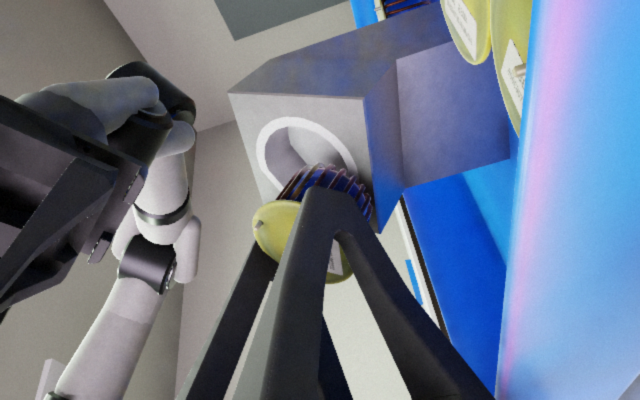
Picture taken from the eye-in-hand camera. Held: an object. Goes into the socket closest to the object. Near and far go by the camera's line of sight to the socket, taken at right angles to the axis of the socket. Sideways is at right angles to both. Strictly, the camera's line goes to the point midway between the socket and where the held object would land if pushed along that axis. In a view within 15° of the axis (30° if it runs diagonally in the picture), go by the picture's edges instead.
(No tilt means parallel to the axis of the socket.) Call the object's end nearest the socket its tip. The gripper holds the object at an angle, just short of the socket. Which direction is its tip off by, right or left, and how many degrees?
Left, 3 degrees
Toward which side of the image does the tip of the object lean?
Left
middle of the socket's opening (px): (305, 169)
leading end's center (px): (334, 193)
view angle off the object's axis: 47°
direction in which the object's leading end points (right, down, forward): [0.40, -0.63, 0.66]
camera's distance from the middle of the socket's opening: 15.5 cm
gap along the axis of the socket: 2.1 mm
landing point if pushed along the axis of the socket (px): (336, 189)
